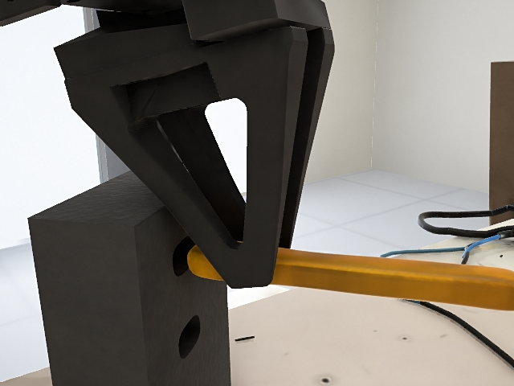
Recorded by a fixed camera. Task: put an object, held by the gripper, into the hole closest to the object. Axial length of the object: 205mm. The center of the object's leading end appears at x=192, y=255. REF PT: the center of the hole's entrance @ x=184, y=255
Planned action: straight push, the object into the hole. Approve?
Not yet. Swing the object's tail end 3 deg farther from the camera, pivoting on its leading end. Shift the object 0.5 mm closer to the camera. Then guide it straight in.
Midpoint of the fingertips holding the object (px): x=260, y=276
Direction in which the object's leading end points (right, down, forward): [-0.95, -0.07, 0.32]
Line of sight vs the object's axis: 65 deg
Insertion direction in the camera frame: [-0.96, -0.05, 0.26]
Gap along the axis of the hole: 2.7 mm
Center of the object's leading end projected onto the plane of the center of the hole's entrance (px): x=185, y=254
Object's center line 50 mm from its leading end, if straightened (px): x=337, y=269
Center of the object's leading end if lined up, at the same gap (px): x=192, y=255
